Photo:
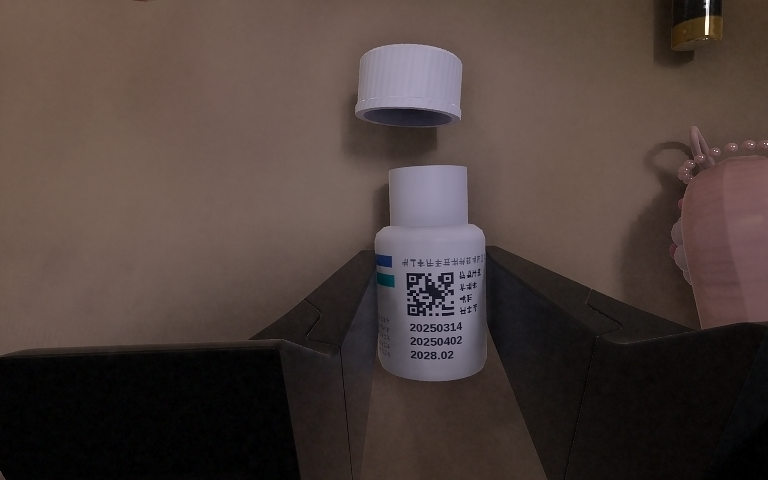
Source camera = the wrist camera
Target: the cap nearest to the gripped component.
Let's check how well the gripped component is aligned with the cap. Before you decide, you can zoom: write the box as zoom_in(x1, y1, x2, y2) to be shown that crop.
zoom_in(260, 0, 660, 400)
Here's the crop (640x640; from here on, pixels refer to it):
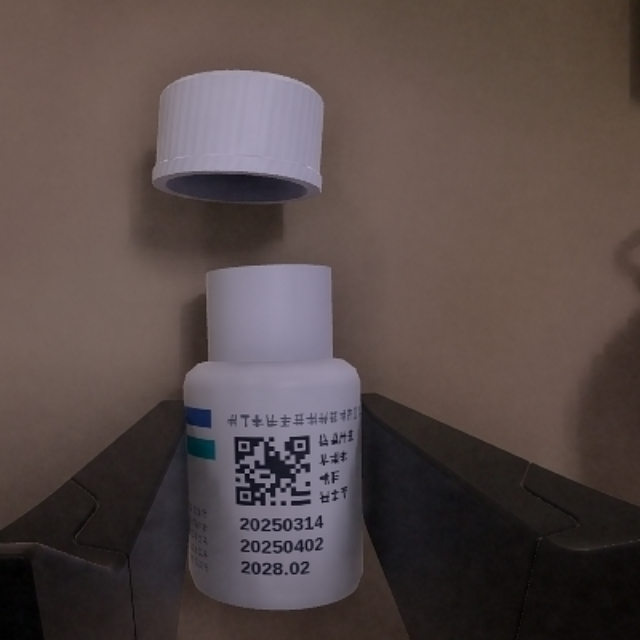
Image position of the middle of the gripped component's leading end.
(267, 271)
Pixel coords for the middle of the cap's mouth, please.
(236, 189)
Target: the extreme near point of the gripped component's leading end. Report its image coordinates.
(270, 264)
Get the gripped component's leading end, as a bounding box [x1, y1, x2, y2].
[205, 264, 330, 277]
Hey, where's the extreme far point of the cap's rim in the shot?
(237, 201)
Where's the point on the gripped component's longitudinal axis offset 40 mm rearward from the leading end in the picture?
(274, 528)
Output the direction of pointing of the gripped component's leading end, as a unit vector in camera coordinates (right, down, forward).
[-0.03, -1.00, -0.07]
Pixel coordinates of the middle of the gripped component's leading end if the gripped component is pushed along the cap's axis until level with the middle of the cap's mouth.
(273, 194)
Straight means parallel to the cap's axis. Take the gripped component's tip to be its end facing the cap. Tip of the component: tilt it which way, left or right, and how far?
5° to the right
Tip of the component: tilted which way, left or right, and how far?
5° to the left
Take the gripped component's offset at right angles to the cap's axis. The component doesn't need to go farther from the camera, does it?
No, it doesn't.
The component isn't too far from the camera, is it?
Yes, it is.
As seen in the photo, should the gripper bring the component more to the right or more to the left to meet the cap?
It should bring it more to the left.
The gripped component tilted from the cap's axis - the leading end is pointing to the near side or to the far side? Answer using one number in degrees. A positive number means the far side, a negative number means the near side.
1
